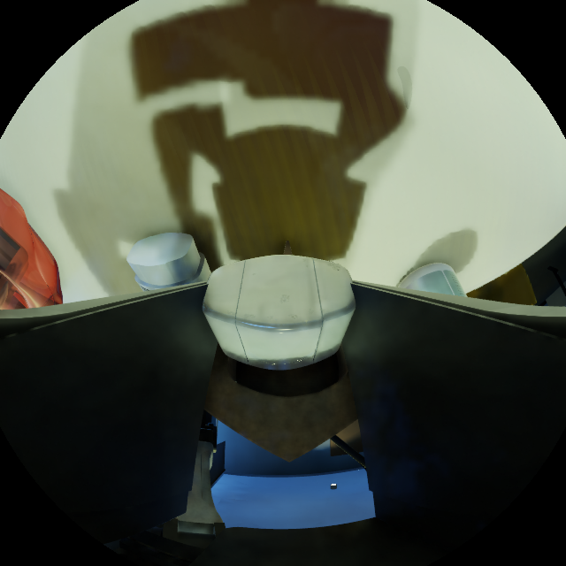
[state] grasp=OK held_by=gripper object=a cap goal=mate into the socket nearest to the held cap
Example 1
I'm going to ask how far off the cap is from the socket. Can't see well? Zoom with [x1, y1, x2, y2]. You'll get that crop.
[190, 240, 390, 440]
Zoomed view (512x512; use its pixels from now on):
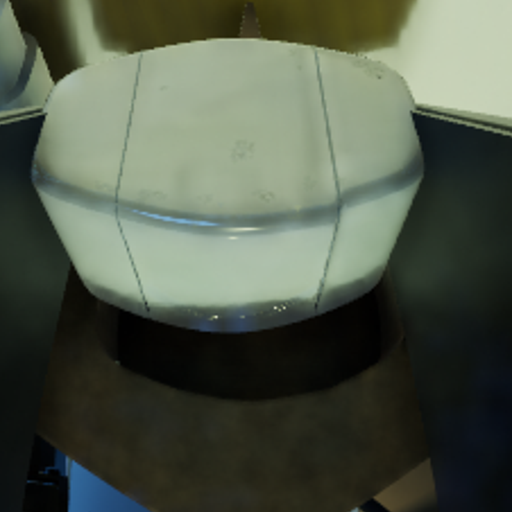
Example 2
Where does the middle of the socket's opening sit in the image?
(251,296)
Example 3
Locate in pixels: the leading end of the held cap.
(231,237)
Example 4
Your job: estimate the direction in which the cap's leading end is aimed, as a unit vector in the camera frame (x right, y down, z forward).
[0.01, 0.70, 0.72]
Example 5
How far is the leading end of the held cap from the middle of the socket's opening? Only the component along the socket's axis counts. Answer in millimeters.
4.1 mm
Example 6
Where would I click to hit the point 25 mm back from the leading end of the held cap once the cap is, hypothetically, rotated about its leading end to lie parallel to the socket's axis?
(228,143)
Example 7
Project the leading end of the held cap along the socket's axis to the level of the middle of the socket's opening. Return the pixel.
(231,248)
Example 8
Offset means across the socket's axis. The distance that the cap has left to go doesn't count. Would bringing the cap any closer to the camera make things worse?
No
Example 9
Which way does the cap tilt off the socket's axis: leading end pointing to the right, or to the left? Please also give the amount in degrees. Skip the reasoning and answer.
right, 1°
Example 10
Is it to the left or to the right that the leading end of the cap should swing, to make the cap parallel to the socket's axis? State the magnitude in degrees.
left, 1°
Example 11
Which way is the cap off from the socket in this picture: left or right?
left
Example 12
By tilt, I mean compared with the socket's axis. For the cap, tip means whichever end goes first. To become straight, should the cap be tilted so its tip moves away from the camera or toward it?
It should be tilted so its tip moves away from the camera.
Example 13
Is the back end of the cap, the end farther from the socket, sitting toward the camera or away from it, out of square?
Away from it
